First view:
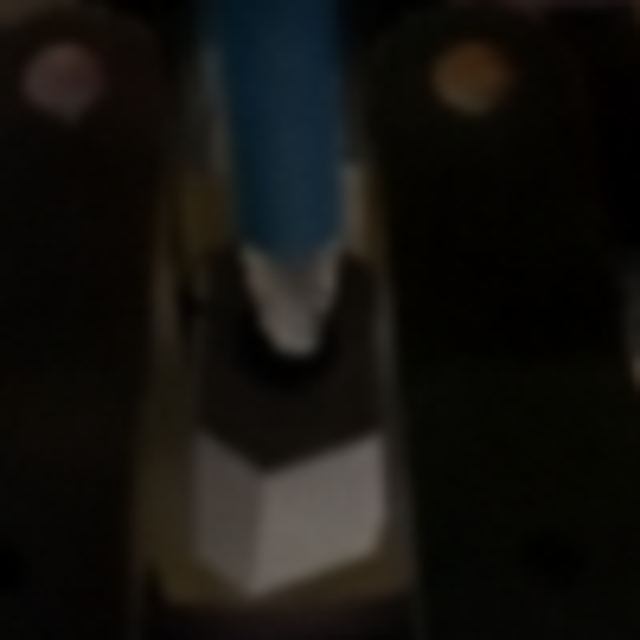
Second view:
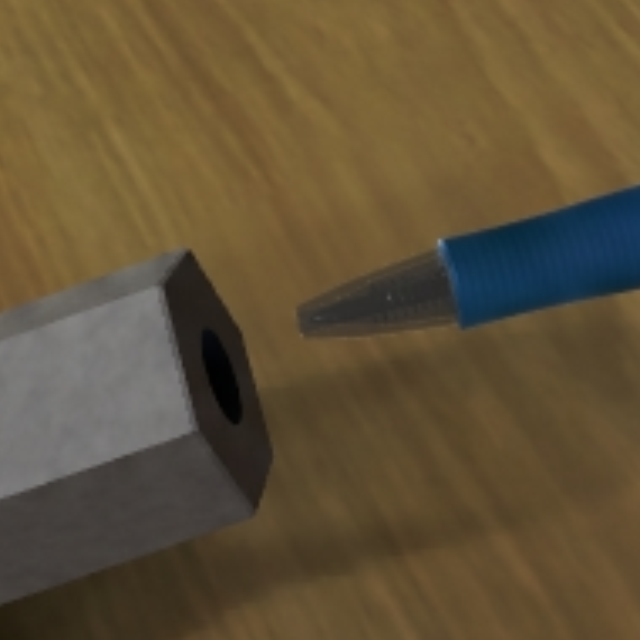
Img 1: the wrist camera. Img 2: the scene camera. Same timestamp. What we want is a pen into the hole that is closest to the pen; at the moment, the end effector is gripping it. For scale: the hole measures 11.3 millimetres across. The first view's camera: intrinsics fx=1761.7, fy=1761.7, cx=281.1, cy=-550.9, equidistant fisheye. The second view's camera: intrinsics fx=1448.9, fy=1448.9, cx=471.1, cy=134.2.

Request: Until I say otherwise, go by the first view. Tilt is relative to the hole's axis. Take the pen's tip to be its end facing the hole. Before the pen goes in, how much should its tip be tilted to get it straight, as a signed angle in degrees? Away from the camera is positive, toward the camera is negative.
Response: +14°
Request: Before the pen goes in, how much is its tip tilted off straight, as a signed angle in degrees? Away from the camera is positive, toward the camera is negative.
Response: -14°
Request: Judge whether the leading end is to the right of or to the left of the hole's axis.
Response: right
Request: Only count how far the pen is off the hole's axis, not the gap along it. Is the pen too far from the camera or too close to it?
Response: Too close to the camera, by 4.9 mm.
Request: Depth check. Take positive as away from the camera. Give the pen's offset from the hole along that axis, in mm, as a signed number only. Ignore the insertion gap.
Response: -4.9
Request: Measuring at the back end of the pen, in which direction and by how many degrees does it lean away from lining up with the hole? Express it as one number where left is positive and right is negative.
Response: +6°
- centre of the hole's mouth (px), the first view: (285, 343)
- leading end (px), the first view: (295, 340)
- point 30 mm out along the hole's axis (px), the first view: (301, 202)
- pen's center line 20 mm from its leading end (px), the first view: (290, 200)
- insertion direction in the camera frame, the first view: [-0.05, 0.82, 0.57]
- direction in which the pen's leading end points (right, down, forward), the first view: [0.03, 0.94, 0.35]
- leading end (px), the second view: (297, 323)
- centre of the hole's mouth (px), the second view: (221, 376)
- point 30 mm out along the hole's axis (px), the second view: (476, 286)
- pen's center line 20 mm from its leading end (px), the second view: (475, 279)
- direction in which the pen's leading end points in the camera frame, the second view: [-0.96, 0.22, -0.19]
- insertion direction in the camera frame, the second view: [-0.94, 0.34, 0.05]
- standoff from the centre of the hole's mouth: 10.8 mm
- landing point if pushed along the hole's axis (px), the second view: (204, 356)
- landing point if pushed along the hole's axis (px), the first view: (289, 384)
